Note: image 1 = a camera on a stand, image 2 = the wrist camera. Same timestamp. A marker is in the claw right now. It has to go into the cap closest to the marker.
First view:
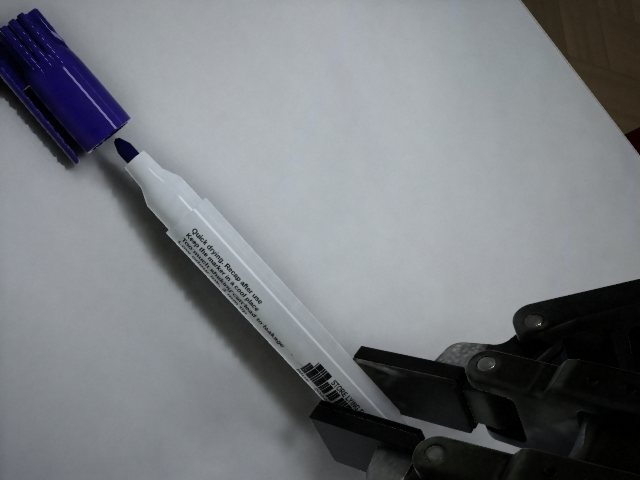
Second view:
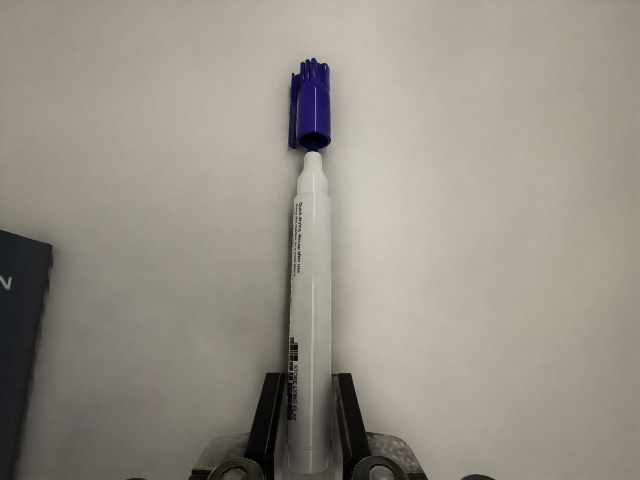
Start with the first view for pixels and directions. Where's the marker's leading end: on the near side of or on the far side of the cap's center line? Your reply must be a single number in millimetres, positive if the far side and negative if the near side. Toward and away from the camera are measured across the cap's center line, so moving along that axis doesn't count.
-2

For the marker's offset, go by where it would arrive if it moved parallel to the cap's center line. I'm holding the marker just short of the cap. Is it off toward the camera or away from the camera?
It's off toward the camera.

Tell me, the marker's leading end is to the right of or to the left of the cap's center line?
Right

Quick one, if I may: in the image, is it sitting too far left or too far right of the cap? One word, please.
right

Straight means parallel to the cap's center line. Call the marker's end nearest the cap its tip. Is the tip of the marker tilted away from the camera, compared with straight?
Yes

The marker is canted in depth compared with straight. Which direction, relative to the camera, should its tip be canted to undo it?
Toward the camera

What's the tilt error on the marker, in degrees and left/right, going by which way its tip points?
2° left

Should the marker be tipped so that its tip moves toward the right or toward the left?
Its tip should move toward the right.
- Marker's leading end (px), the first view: [115, 138]
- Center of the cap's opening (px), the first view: [109, 136]
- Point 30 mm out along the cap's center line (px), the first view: [180, 218]
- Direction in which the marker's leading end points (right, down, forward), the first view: [-0.66, -0.74, -0.17]
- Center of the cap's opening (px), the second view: [313, 141]
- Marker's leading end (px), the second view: [313, 141]
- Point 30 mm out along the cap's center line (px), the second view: [313, 204]
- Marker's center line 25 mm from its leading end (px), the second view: [312, 192]
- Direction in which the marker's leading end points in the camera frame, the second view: [0.01, -0.95, 0.32]
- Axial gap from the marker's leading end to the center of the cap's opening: 2 mm
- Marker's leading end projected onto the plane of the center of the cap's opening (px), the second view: [313, 138]
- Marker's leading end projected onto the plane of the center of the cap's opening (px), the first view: [111, 134]
